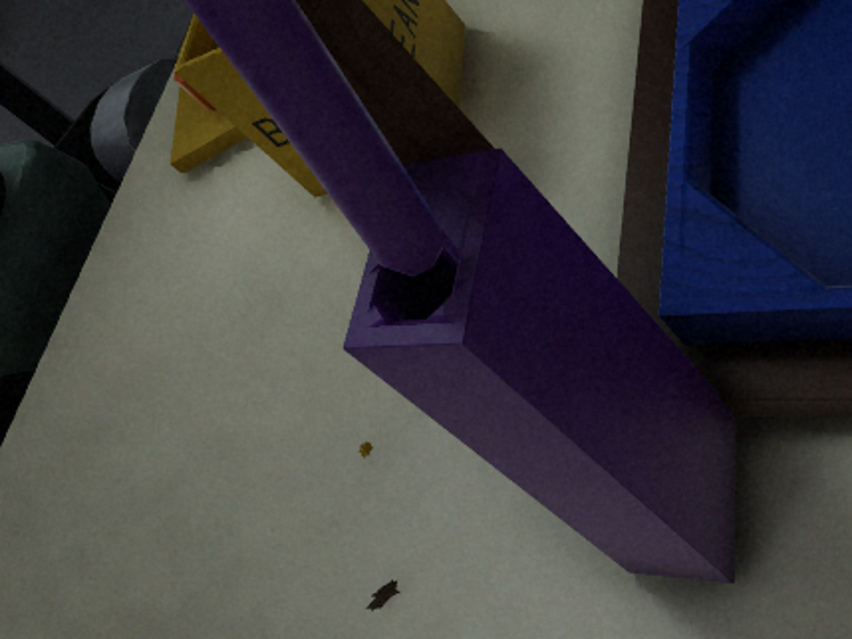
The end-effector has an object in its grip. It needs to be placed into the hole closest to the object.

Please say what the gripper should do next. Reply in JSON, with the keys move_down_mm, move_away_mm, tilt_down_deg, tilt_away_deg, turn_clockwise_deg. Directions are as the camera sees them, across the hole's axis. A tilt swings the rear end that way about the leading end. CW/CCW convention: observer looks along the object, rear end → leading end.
{"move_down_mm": 2.5, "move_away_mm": 2.3, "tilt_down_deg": 8, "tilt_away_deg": 6, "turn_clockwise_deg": 0}
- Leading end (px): x=417, y=253
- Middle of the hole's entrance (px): x=415, y=277
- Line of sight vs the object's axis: 41°
